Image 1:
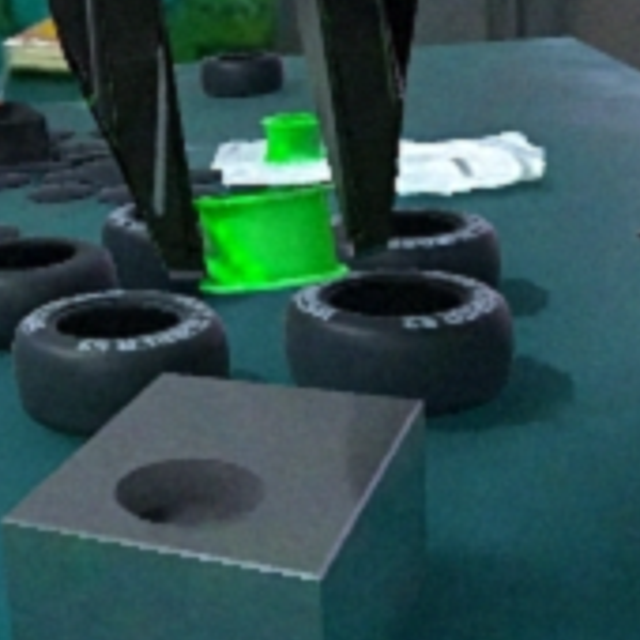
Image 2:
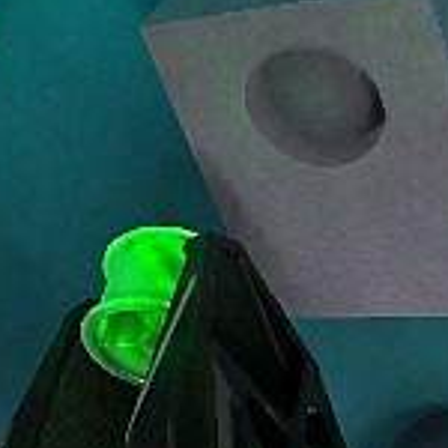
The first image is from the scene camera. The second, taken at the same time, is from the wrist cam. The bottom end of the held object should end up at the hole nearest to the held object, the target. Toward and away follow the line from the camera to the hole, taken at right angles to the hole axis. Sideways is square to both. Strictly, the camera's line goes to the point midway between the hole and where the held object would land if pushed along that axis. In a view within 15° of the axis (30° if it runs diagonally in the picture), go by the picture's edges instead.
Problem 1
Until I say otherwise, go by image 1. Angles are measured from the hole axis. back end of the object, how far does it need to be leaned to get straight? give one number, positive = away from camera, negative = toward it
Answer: -11°
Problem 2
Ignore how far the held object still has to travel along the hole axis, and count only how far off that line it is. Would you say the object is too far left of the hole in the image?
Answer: No
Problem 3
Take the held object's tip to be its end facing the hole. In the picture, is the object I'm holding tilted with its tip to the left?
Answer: No
